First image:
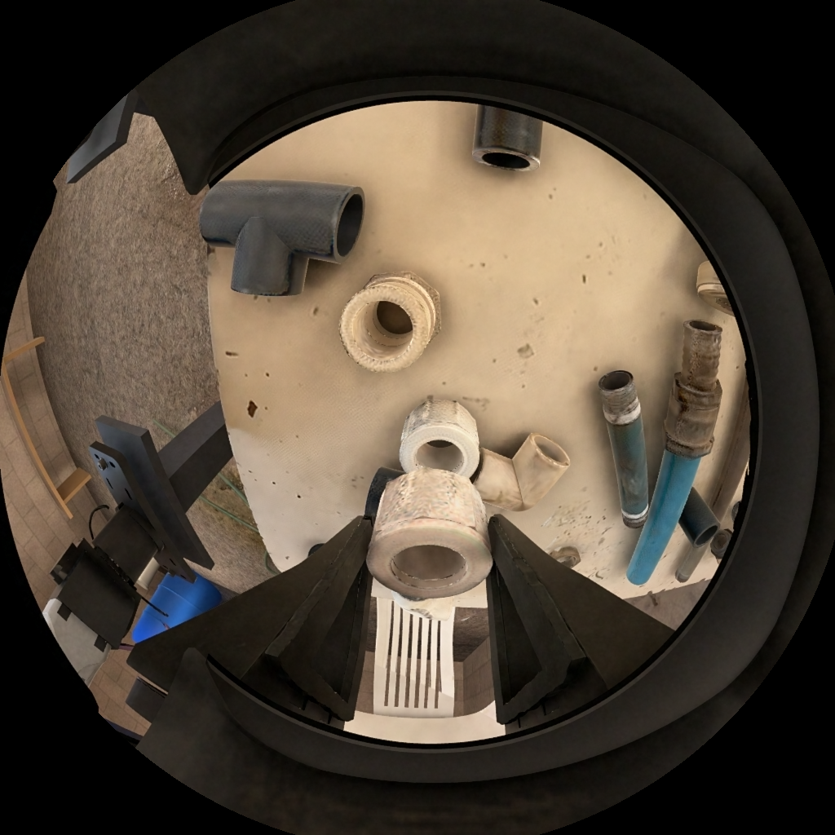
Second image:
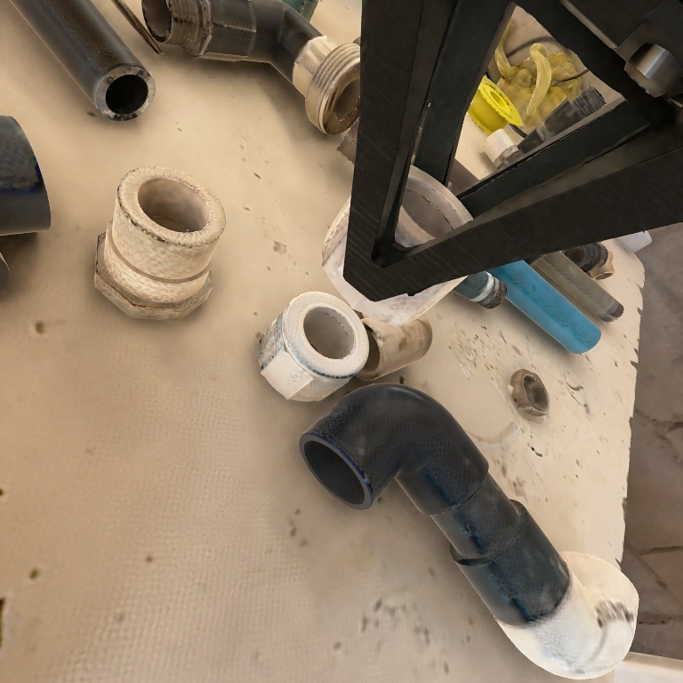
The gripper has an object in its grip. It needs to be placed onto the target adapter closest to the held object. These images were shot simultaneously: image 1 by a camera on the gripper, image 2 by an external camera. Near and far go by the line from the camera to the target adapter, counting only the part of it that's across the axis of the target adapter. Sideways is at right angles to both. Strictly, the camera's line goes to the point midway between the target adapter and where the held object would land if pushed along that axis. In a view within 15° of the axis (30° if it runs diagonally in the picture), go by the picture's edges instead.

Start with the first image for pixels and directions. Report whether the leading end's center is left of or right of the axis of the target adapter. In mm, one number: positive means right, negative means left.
-2.1
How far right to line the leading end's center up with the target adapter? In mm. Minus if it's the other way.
2.1
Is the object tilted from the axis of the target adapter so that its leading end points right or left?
left
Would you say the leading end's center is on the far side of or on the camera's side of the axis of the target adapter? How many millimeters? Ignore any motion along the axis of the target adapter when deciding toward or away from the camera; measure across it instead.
camera's side, 3.8 mm
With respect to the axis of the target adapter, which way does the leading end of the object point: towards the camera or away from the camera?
away
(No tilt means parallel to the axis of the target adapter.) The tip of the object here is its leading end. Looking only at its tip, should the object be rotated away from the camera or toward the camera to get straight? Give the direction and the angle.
Toward the camera, 4°
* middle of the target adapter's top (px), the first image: (439, 460)
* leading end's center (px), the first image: (431, 509)
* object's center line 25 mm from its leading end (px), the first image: (429, 564)
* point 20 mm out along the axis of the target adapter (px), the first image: (437, 488)
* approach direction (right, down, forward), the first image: [0.08, -0.49, 0.87]
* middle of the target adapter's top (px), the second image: (329, 332)
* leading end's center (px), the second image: (375, 274)
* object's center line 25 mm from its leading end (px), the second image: (427, 215)
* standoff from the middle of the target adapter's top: 35.7 mm
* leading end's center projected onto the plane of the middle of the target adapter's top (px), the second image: (320, 328)
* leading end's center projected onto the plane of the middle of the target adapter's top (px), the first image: (434, 453)
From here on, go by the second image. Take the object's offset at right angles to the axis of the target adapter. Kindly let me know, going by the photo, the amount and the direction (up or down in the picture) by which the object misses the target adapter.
Up, 3.8 mm
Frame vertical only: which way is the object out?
Toward the top
